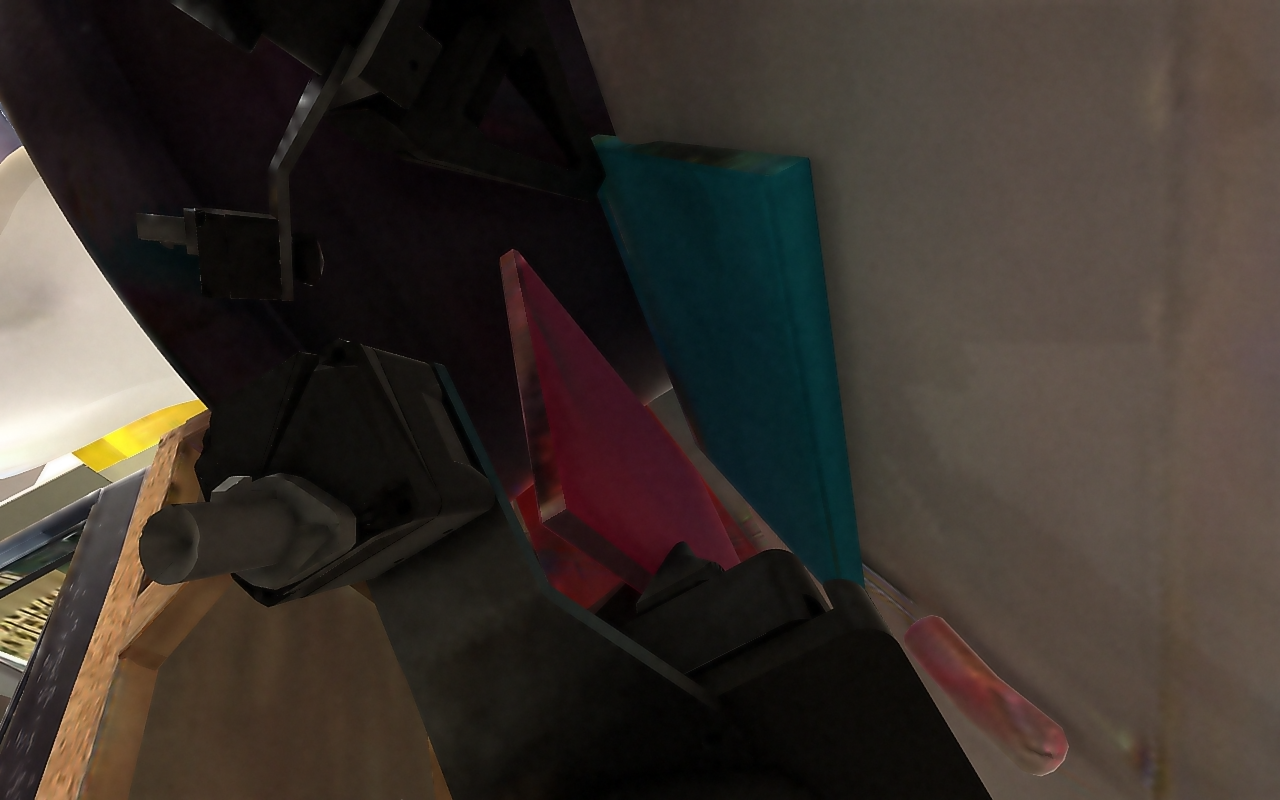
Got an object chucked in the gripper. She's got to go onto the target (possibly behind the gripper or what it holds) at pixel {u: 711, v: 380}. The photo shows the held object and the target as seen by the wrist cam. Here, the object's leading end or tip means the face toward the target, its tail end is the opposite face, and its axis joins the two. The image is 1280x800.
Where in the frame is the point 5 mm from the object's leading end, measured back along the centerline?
(658, 486)
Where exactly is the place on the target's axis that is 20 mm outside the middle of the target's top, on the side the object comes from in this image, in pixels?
(674, 402)
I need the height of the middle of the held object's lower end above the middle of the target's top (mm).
39.7 mm
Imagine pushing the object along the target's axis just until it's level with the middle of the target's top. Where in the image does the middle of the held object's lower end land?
(742, 437)
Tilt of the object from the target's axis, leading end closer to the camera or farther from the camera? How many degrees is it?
Closer, 14.1°
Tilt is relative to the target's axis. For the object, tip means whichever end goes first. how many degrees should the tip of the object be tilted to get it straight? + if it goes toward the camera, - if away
-14.1°
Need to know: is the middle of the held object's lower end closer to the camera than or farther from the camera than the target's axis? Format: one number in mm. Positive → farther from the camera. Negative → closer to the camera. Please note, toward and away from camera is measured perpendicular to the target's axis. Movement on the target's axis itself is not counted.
5.8
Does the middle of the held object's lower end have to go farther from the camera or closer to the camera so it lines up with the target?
Closer
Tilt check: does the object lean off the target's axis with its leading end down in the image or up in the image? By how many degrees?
Up, 1.0°
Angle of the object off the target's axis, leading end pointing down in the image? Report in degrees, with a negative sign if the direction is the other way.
-1.0
